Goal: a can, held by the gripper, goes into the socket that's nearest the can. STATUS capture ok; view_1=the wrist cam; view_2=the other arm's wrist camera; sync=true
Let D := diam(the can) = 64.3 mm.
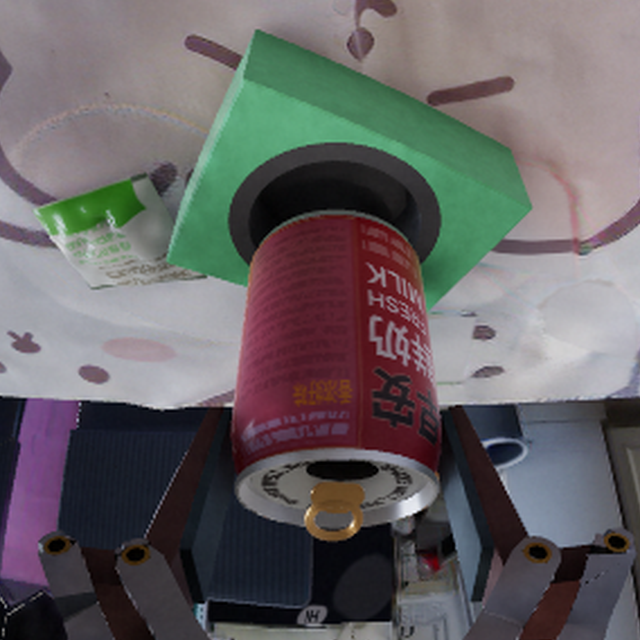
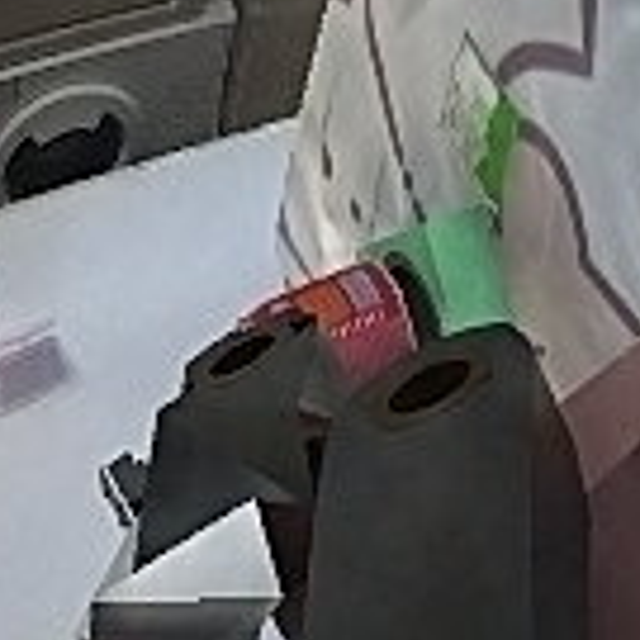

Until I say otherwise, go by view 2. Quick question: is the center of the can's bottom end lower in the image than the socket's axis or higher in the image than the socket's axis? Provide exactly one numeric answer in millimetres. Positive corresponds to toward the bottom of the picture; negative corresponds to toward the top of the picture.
-9.2
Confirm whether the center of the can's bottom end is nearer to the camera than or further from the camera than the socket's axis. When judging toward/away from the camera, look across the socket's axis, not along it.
further
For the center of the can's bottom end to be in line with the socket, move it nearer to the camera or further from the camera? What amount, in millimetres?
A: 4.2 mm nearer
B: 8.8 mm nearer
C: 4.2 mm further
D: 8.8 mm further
A
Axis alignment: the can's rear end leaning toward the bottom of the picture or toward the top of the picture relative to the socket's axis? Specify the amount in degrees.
2° down
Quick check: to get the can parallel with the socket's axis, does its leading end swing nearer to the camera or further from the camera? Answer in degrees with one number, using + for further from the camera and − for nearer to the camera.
-1
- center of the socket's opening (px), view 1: (334, 229)
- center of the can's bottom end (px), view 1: (335, 272)
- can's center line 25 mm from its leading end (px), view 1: (335, 324)
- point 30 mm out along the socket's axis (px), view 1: (335, 290)
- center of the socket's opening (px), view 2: (413, 326)
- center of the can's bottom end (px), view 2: (387, 318)
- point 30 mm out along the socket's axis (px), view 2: (370, 344)
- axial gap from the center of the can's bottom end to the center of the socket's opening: 12.6 mm
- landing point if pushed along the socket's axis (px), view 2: (405, 310)
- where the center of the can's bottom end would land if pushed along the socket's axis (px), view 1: (334, 248)
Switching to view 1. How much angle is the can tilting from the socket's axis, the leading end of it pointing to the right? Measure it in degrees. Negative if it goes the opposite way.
0
